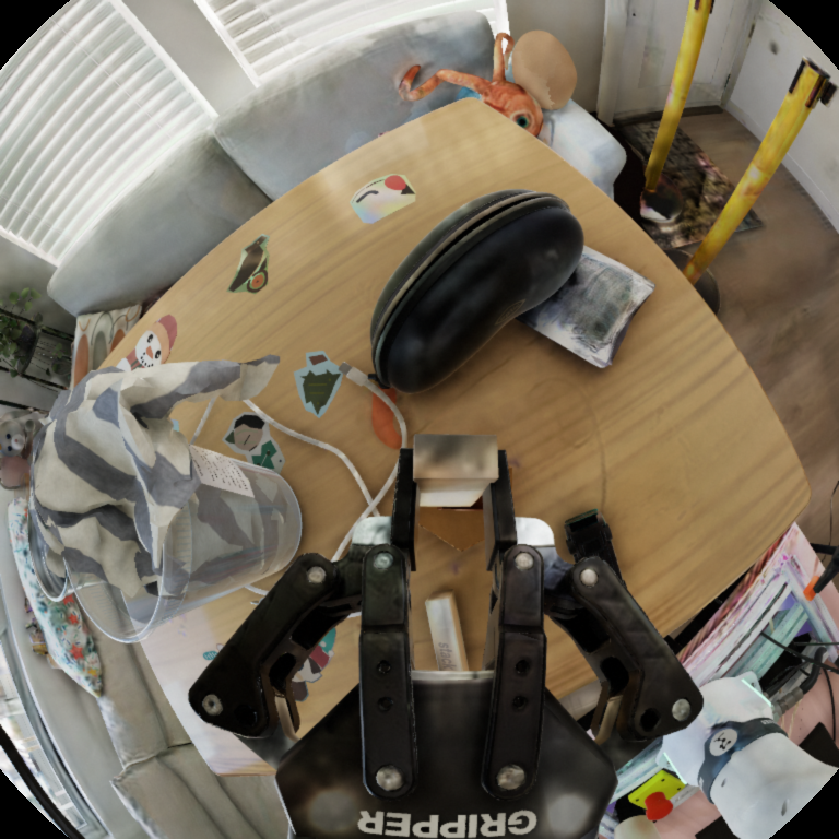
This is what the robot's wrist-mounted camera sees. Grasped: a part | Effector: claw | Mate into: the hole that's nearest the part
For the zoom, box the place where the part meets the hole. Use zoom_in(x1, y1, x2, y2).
zoom_in(350, 420, 530, 600)
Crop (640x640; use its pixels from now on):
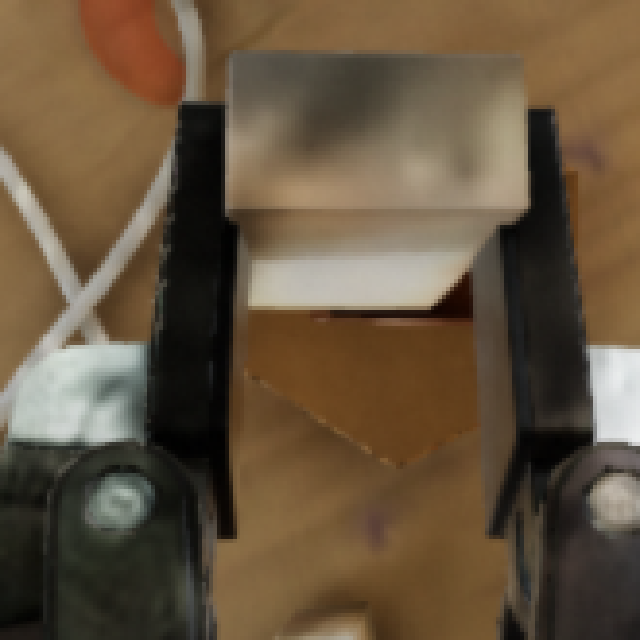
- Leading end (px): (339, 259)
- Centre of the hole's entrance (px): (402, 271)
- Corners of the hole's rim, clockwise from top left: (312, 216), (495, 218), (493, 326), (309, 321)
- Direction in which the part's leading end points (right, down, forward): [0.02, 0.34, 0.94]

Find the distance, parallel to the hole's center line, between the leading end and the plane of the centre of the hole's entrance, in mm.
Can't tell exactly when looking along the axis: about 3 to 24 mm. A look from the side would help.
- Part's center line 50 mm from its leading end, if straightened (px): (264, 260)
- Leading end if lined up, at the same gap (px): (389, 272)
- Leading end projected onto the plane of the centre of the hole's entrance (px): (356, 258)

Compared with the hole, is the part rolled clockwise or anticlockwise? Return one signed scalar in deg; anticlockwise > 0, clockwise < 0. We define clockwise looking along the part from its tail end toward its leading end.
1.9

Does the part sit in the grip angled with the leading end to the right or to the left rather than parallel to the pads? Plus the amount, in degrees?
Left, 1.3°

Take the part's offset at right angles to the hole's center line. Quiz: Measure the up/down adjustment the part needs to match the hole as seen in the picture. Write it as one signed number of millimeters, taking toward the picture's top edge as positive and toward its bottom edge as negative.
-2.0 mm

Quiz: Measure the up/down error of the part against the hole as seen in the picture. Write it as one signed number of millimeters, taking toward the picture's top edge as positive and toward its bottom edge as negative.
+2.0 mm

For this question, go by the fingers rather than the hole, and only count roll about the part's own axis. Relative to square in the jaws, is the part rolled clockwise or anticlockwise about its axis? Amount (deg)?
Anticlockwise, 1.0°

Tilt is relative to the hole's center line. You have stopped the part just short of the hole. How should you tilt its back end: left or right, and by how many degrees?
Left, 11.5°

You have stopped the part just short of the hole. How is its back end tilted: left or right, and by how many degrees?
Right, 11.5°

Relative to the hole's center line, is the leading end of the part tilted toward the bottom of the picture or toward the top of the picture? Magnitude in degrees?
Down, 8.6°

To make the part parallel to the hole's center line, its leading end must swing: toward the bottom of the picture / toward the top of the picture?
Up
